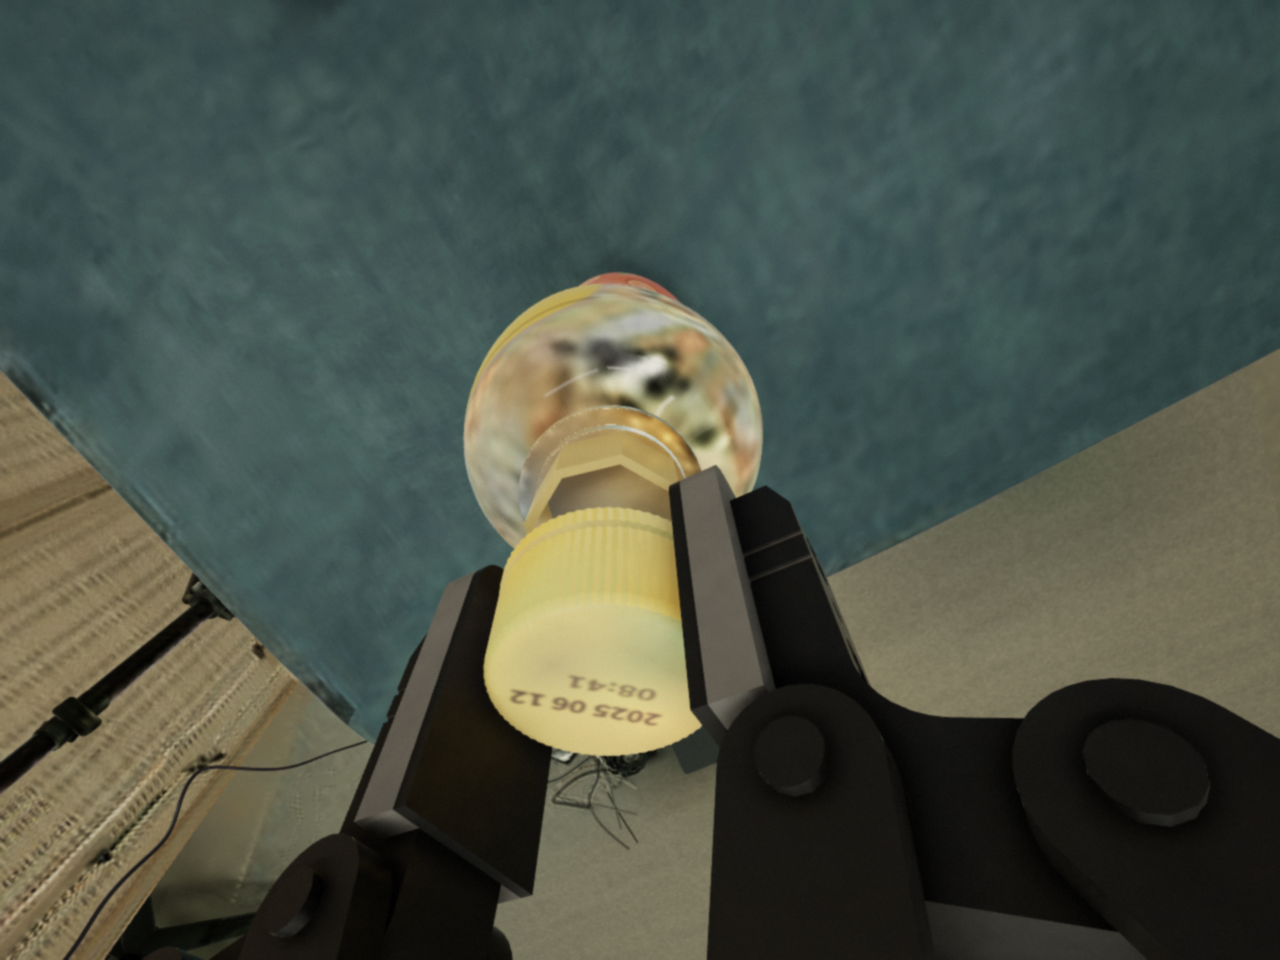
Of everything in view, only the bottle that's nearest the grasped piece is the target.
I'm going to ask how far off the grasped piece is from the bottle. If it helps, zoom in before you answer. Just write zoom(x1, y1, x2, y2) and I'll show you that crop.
zoom(470, 400, 810, 740)
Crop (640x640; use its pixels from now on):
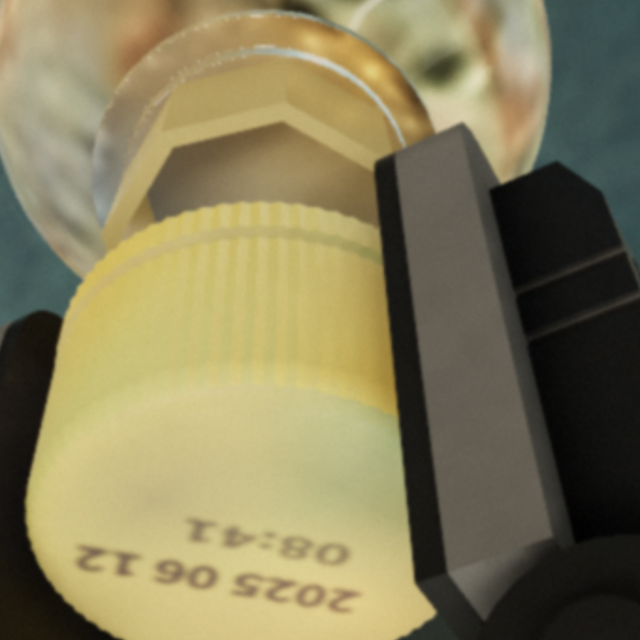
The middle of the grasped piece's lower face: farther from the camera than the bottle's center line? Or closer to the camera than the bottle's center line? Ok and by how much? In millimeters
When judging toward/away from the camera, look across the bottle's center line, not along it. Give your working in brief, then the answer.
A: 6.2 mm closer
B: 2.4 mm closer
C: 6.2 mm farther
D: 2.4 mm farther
Leading end at (264, 360), bottle at (263, 254)
Gap along the axis ≈ 5.8 mm
Pushed straight on, it lands at (266, 323)
Its miss has a component of 69.0 px farther from the camera
Scale that way ≈ 11.17 px/mm
Offset = 69.0 / 11.17 = 6.2 mm
=> C
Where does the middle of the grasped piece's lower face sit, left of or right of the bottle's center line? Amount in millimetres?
right, 0.6 mm
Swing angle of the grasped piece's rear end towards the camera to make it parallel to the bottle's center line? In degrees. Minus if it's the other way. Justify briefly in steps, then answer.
If it were straight, the grasped piece would be seen about 31° from end-on
It's seen about 45° from end-on
Its rear end leans 45 - 31 = 14° farther from the camera, so its leading end points closer to the camera
=> +14
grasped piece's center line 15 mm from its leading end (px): (258, 525)
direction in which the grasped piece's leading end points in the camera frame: [-0.01, -0.56, 0.83]
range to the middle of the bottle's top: 8.9 cm
